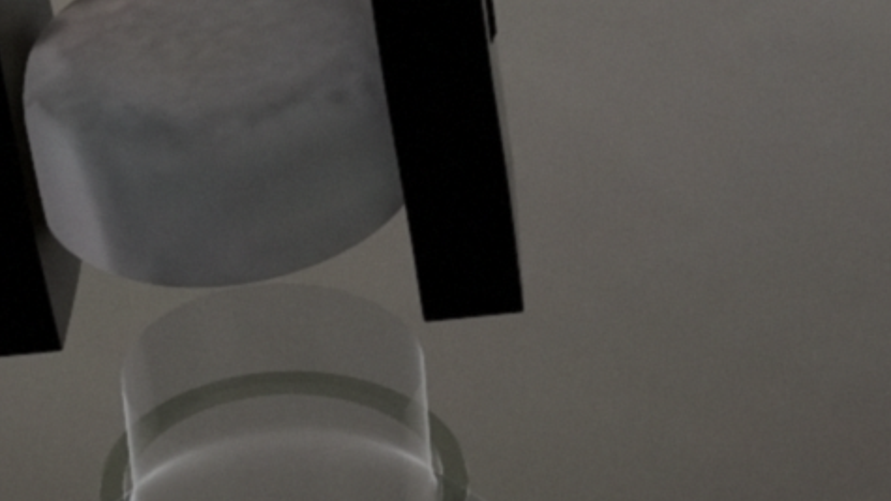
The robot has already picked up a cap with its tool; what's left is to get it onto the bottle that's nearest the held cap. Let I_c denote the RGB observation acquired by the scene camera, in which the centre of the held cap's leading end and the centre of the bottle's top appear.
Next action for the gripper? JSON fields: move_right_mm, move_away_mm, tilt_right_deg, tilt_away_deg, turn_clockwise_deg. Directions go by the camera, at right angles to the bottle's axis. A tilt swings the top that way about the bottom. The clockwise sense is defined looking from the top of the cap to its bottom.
{"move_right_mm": 1.4, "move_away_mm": -1.7, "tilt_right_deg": 5, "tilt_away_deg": 3, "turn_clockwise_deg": 0}
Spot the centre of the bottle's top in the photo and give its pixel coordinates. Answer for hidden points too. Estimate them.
[271, 367]
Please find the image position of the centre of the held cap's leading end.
[234, 171]
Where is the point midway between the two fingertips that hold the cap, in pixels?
[255, 273]
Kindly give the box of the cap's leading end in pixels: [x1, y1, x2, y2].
[42, 63, 431, 292]
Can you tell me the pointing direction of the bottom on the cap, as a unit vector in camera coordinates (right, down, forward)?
[0.22, 0.87, 0.45]
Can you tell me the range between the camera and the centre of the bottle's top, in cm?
21.9 cm
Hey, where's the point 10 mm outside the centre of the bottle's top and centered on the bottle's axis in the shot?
[261, 253]
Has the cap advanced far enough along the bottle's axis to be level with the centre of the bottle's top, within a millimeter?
no
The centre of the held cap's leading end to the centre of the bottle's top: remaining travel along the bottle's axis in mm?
16.0 mm
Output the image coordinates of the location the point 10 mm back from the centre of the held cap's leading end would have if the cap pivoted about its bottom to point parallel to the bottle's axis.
[222, 50]
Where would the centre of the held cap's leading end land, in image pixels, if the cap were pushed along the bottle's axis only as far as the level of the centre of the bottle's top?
[251, 355]
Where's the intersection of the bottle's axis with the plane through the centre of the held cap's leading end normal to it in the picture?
[254, 181]
